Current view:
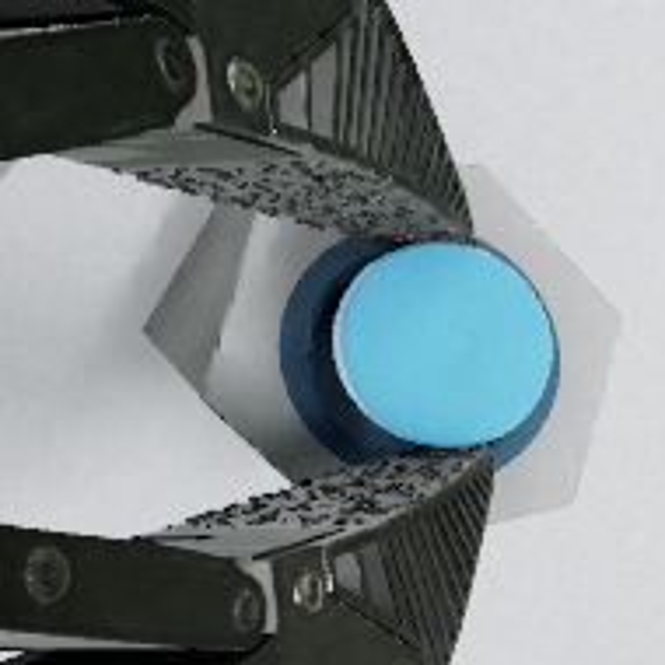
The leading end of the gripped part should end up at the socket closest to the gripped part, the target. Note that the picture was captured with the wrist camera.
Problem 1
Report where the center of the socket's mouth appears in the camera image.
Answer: [425, 355]

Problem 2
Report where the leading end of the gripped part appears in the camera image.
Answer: [439, 347]

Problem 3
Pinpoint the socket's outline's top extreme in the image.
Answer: [425, 246]

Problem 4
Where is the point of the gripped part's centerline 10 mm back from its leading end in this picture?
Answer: [446, 346]

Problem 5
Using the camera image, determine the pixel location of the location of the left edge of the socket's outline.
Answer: [305, 348]

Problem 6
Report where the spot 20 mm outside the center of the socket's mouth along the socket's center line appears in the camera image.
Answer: [430, 335]

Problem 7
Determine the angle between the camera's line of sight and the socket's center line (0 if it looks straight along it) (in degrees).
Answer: 9.6

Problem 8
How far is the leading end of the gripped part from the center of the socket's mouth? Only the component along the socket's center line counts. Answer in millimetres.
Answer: Can't tell exactly when looking along the axis: about 0 to 20 mm. A side view would help.

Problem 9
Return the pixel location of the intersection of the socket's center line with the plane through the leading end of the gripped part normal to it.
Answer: [428, 346]

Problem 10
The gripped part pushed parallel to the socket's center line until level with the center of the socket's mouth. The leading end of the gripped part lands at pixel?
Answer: [436, 356]

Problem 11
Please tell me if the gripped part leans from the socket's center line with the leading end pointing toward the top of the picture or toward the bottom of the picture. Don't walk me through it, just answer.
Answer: Up

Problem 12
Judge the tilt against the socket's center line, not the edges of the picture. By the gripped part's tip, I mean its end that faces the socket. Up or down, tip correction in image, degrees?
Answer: Down 8.9°

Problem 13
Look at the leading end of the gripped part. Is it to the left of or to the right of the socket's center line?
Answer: Right

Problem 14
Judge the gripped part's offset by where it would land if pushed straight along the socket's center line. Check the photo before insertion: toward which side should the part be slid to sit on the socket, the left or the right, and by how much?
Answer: The left, 1.9 mm

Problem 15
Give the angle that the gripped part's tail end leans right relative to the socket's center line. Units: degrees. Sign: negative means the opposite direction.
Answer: 3.0

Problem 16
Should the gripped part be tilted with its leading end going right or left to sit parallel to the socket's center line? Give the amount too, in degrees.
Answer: 3.0° right
